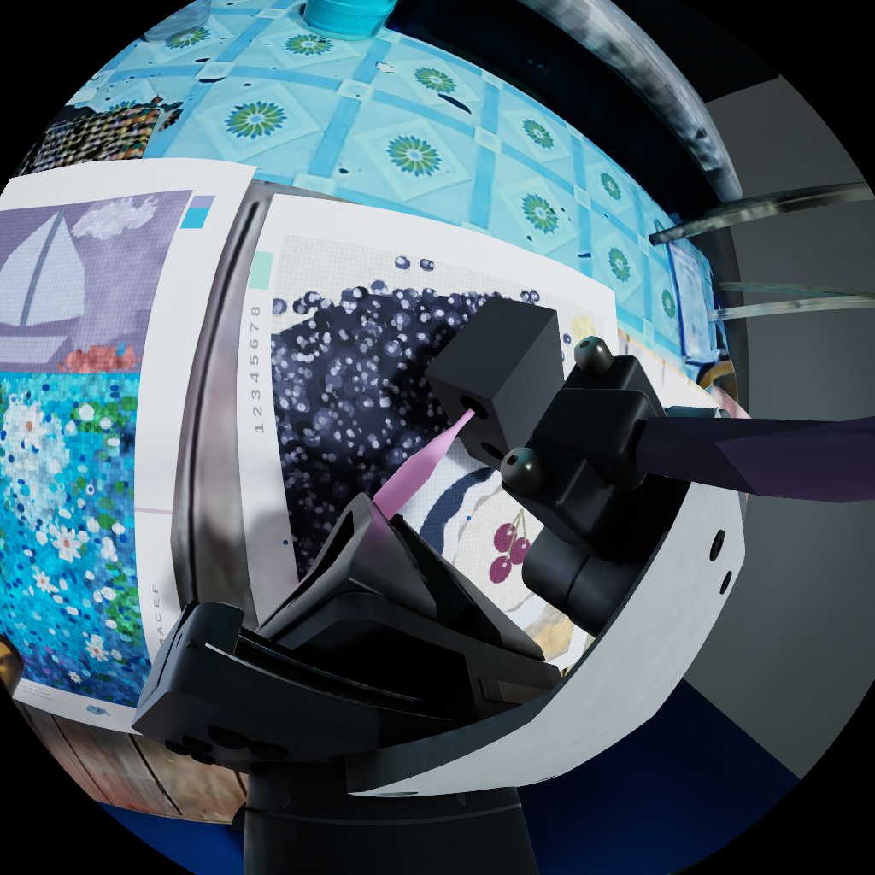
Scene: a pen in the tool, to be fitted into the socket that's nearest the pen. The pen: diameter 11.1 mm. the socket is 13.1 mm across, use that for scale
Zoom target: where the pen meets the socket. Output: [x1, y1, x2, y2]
[400, 360, 530, 490]
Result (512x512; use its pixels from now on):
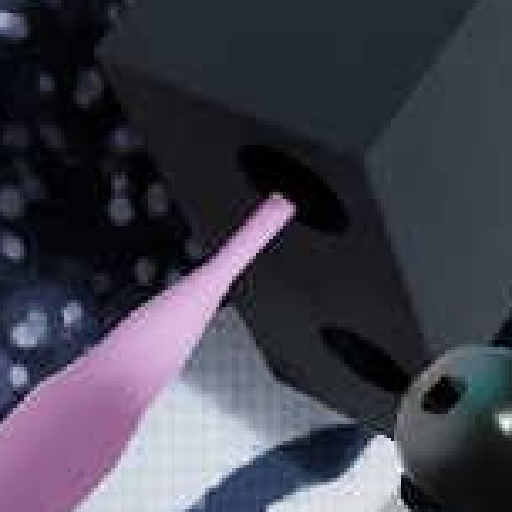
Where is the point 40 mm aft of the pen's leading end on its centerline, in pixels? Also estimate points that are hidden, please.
(9, 499)
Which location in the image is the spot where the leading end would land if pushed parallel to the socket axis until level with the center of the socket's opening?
(293, 190)
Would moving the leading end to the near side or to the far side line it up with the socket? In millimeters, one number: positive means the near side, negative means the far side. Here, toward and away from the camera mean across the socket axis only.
0.0
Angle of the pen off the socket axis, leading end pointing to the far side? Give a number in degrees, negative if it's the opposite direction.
-19
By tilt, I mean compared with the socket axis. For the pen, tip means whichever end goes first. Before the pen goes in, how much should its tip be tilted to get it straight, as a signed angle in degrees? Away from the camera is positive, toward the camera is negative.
+19°
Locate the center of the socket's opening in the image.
(292, 189)
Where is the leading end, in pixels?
(286, 200)
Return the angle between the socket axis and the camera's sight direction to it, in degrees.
68°
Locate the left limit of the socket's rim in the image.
(237, 148)
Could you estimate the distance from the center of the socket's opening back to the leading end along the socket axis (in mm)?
1.3 mm
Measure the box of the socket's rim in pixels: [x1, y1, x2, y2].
[236, 143, 349, 234]
